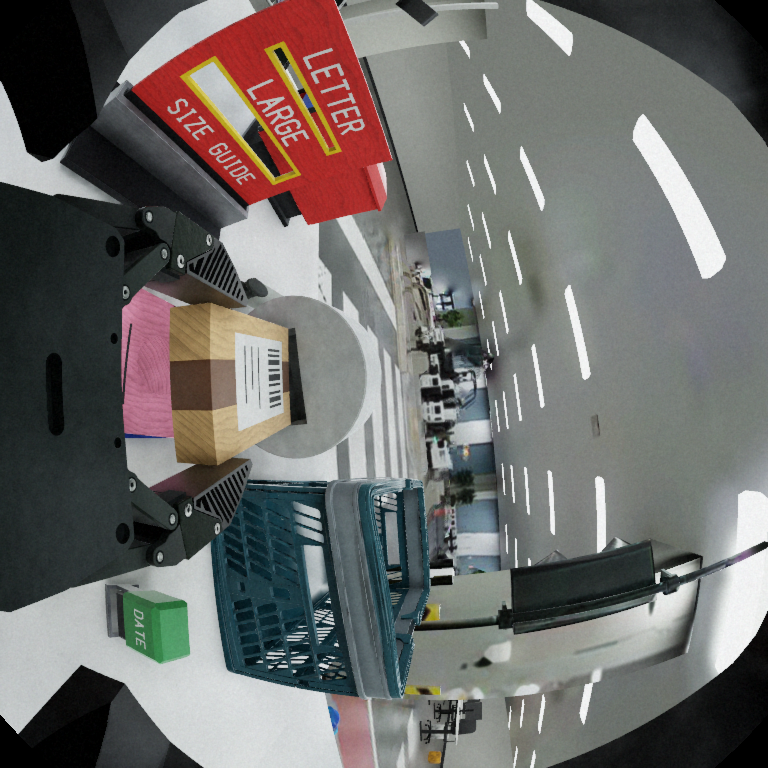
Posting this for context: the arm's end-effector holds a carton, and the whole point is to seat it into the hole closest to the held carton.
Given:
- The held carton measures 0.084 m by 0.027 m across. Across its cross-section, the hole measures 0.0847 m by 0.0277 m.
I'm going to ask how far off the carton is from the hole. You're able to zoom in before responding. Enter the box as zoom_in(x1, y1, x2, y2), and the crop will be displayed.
zoom_in(80, 180, 380, 480)
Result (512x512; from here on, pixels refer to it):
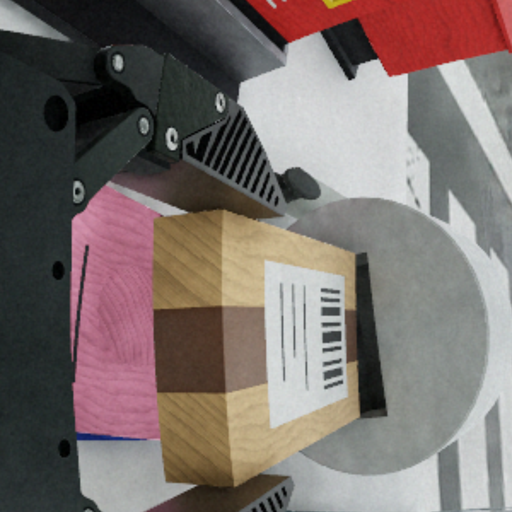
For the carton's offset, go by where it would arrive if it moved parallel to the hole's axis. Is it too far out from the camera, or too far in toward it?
Too far out from the camera, 9.7 mm.
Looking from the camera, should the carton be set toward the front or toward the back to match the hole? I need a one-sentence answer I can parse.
It should be set toward the front.
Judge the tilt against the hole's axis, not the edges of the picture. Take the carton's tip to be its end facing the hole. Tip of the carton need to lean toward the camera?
Yes
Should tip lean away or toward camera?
toward
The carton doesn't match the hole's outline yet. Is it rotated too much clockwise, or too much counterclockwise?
It's rotated too much clockwise.
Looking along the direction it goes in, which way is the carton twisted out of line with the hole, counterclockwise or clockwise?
It's twisted 6° clockwise out of line.
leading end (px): [332, 335]
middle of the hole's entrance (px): [352, 337]
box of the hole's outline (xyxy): [321, 251, 387, 420]
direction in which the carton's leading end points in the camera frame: [0.03, -0.05, 1.00]
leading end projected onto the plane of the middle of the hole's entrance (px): [336, 335]
